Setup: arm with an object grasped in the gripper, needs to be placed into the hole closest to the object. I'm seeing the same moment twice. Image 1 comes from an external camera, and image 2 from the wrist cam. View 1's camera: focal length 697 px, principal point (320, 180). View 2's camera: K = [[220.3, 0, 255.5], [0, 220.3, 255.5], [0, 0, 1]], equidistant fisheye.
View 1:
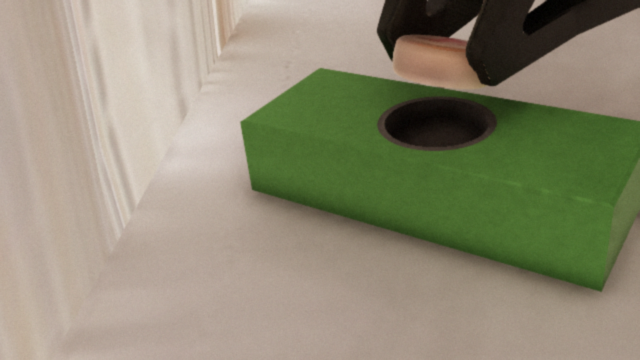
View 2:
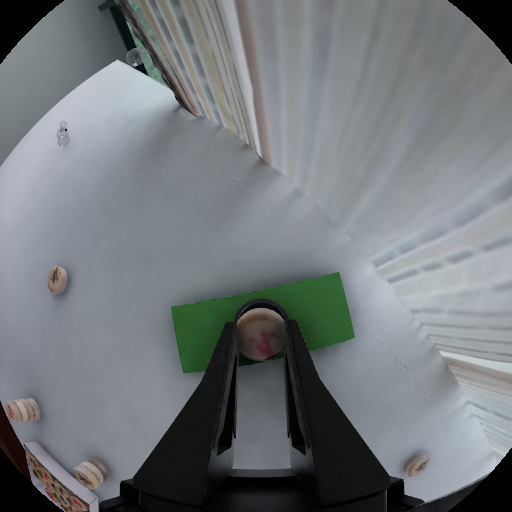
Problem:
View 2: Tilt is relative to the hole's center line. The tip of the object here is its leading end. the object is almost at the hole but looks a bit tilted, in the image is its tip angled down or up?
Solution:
its tip is angled up.
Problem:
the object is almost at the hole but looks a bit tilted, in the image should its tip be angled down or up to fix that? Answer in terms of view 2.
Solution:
its tip should be angled down.
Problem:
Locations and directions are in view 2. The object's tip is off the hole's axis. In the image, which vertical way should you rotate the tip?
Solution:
Down
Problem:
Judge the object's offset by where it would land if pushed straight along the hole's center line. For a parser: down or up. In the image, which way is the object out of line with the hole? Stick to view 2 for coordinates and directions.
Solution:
down
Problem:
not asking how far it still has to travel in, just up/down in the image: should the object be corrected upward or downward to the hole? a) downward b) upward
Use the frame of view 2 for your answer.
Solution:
b
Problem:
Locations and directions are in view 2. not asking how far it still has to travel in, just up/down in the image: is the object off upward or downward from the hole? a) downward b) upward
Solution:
a
